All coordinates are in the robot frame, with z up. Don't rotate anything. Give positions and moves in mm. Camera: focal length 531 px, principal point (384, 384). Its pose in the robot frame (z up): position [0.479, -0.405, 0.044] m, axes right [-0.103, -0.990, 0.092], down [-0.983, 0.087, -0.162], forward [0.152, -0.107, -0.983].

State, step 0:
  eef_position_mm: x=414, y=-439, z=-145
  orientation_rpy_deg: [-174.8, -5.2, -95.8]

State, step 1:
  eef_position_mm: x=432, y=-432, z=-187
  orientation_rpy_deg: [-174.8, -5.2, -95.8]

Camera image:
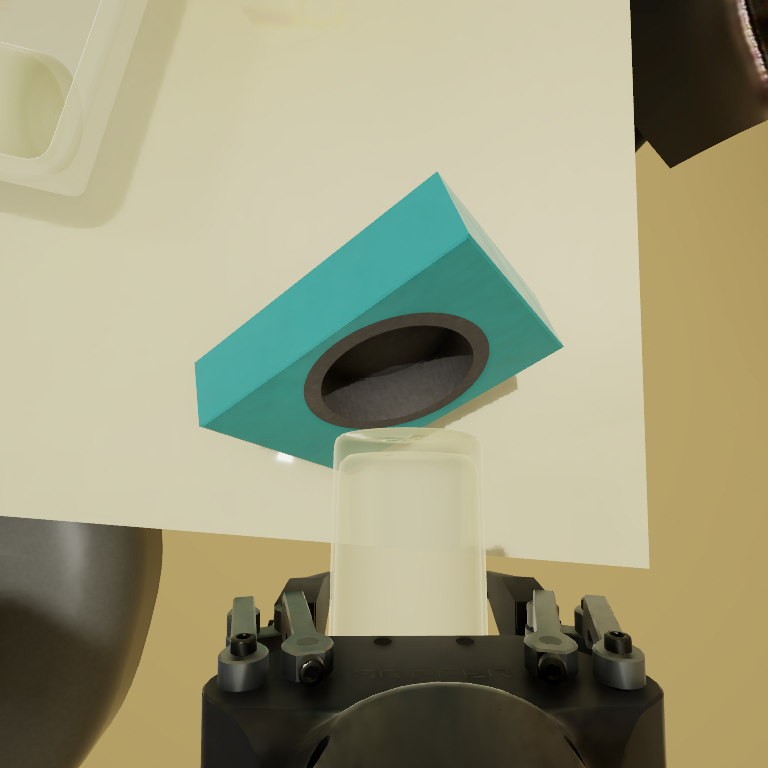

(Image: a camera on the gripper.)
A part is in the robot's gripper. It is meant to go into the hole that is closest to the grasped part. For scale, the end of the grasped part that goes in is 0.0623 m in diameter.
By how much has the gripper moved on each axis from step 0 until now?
x=18, y=7, z=-42
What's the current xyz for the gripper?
x=432, y=-432, z=-187
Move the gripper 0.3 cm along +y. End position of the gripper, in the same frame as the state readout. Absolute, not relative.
x=432, y=-429, z=-187
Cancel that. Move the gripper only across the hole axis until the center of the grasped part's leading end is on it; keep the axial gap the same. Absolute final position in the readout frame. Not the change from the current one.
x=442, y=-430, z=-164
